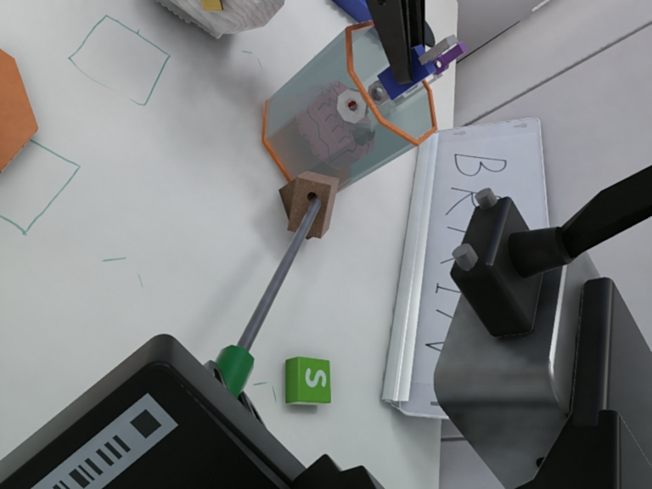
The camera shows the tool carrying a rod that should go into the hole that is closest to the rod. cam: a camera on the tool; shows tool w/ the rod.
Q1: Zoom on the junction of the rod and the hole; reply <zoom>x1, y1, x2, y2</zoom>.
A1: <zoom>250, 160, 350, 260</zoom>
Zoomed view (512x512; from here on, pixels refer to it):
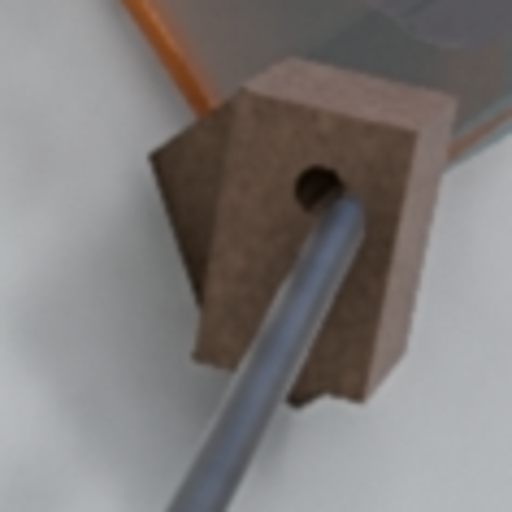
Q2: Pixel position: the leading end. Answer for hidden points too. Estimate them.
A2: [355, 200]
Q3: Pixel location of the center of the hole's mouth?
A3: [319, 191]
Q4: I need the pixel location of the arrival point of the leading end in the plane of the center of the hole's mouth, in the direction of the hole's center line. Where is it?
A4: [356, 199]
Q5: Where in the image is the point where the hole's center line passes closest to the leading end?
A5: [318, 191]
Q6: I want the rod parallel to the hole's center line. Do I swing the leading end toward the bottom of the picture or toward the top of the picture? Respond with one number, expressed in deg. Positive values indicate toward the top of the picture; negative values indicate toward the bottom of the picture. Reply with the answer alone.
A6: -15
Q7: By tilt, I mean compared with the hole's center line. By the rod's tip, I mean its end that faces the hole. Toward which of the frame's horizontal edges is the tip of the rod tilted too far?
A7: Toward the top edge
